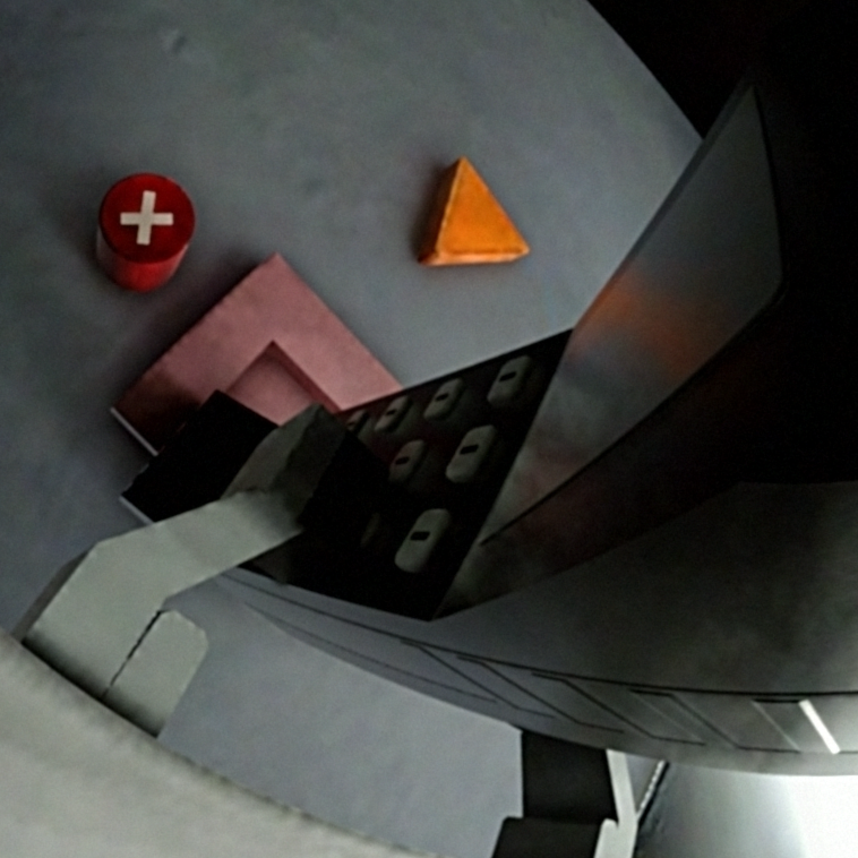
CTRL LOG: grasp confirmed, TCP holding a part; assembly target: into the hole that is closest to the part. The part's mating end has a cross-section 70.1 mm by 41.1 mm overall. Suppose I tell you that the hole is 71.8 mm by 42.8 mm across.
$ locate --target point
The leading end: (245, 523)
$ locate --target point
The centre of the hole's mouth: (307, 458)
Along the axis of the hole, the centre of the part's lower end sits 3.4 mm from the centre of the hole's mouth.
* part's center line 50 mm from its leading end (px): (313, 529)
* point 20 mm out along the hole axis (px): (332, 457)
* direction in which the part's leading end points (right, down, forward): [-0.54, 0.31, 0.78]
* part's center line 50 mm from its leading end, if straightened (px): (304, 546)
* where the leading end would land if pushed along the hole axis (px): (242, 522)
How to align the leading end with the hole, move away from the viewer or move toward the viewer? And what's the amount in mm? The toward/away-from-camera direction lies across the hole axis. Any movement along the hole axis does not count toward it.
away, 19.3 mm
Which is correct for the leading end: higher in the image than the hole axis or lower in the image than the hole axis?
lower
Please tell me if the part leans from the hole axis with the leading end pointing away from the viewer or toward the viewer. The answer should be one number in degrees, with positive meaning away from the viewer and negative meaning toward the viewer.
-2
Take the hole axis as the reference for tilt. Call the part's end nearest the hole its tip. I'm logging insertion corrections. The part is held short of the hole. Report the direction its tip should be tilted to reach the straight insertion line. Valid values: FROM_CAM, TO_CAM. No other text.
FROM_CAM
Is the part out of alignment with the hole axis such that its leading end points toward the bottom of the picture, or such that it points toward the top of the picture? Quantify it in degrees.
down, 5°
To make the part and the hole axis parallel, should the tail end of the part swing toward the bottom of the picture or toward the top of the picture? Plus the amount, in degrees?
down, 5°
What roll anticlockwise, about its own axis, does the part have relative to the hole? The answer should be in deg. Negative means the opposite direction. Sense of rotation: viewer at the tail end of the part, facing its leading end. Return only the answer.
1
